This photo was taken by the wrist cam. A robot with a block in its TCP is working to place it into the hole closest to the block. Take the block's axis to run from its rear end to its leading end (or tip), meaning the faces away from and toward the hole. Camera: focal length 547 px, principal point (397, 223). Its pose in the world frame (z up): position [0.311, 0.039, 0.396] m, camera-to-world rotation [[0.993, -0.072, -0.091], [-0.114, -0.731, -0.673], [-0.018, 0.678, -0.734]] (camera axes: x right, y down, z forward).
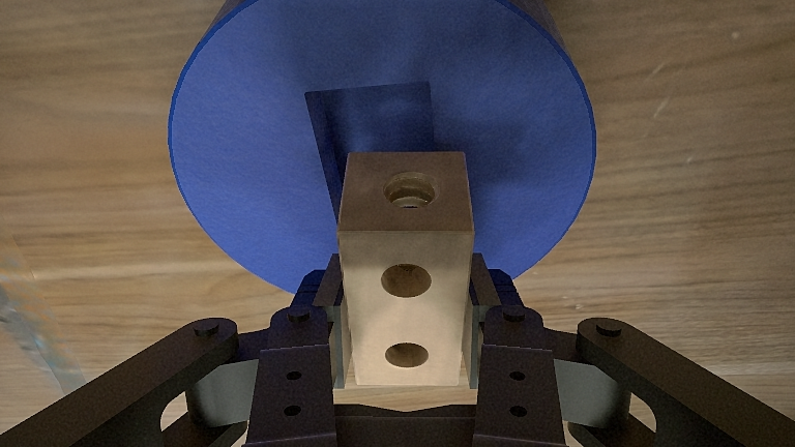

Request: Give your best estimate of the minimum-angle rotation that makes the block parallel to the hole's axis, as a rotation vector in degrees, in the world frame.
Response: [0, 0, 0]
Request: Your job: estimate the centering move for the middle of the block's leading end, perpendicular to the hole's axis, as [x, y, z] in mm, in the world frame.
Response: [-6.3, 10.9, 0.0]
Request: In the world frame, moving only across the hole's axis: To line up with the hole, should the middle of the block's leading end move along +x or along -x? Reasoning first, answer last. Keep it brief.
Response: Move right ≈ -7.8 mm, along [0.99, -0.14, 0.00]
Move farther from the camera ≈ -9.8 mm, along [-0.14, -0.99, 0.00]
x: -7.8 × 0.99 + -9.8 × -0.14 = -6.4 mm
So: -x
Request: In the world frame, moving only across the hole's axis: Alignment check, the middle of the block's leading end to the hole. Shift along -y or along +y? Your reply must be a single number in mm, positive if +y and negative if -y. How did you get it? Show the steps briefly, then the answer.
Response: Move right ≈ -7.8 mm, along [0.99, -0.14, 0.00]
Move farther from the camera ≈ -9.8 mm, along [-0.14, -0.99, 0.00]
y: -7.8 × -0.14 + -9.8 × -0.99 = 10.8 mm
So: 10.8
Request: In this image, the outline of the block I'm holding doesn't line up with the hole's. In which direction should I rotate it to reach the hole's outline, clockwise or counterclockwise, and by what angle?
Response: Counterclockwise, 5°.
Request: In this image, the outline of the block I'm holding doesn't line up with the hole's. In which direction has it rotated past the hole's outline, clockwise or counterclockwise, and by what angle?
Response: Clockwise, 5°.
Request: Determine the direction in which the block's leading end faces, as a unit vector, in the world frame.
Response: [0.00, 0.00, -1.00]
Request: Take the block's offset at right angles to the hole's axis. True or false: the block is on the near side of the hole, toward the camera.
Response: False
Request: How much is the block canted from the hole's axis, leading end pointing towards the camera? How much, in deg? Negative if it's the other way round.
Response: 0
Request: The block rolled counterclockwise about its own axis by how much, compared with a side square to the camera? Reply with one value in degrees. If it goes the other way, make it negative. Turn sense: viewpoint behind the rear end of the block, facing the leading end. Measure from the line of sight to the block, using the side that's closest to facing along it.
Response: 1
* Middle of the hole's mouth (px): (382, 184)
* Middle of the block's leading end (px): (407, 237)
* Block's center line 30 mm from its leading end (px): (406, 321)
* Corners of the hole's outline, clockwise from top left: (303, 92), (429, 80), (443, 256), (346, 262)
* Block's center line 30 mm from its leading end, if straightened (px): (406, 321)
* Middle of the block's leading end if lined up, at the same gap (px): (380, 210)
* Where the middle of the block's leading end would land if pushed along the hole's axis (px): (407, 210)
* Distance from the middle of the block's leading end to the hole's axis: 12.5 mm
